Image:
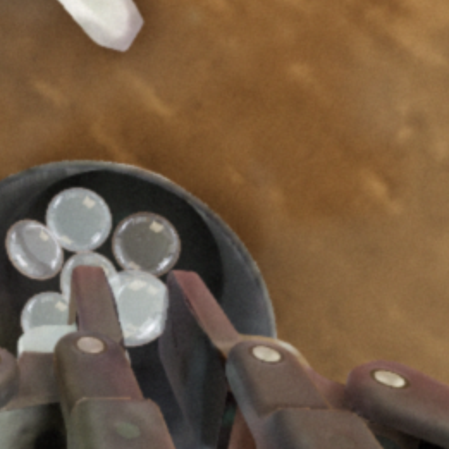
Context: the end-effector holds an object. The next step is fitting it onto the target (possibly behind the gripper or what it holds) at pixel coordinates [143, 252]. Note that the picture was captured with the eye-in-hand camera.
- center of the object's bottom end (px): (128, 300)
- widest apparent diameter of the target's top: 42 px
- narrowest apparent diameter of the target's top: 38 px
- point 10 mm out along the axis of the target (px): (139, 265)
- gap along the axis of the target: 32.6 mm
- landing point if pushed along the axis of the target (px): (144, 253)
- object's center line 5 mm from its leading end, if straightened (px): (125, 309)

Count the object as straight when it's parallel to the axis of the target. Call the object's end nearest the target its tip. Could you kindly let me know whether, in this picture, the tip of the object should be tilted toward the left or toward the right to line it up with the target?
The tip should be tilted toward the right.

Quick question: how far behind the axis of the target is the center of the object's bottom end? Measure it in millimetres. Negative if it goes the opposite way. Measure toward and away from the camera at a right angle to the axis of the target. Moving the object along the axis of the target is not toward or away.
+0.2
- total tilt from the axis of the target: 17°
